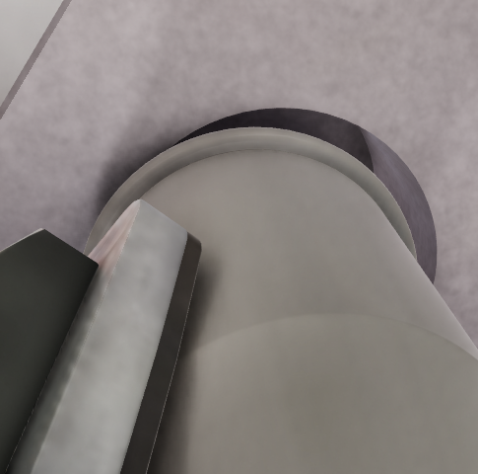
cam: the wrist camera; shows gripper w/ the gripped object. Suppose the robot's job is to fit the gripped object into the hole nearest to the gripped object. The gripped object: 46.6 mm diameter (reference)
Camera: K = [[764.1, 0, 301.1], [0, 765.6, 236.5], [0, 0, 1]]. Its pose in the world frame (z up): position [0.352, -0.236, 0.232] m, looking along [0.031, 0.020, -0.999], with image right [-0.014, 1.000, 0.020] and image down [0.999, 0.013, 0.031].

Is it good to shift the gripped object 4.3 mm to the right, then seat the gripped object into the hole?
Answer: Yes. It's already straight, so go ahead.
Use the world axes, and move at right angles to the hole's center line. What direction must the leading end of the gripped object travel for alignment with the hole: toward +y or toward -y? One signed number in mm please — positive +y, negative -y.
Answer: 4.2
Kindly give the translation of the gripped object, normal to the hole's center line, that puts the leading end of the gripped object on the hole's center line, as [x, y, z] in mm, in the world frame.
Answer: [-1.1, 4.2, -0.3]
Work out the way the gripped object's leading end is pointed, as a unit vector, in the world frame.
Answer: [-0.31, -0.15, -0.94]
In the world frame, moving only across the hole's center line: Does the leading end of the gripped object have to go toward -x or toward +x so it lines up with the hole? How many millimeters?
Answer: -x, 1.1 mm
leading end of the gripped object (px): (252, 288)
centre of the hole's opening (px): (278, 271)
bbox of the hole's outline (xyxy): [110, 108, 435, 413]
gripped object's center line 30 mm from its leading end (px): (281, 403)
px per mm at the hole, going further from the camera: 6.3
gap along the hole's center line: 3.2 mm
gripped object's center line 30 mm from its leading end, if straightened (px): (280, 406)
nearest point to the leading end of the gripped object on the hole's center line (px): (281, 280)
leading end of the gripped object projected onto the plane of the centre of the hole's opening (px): (249, 279)
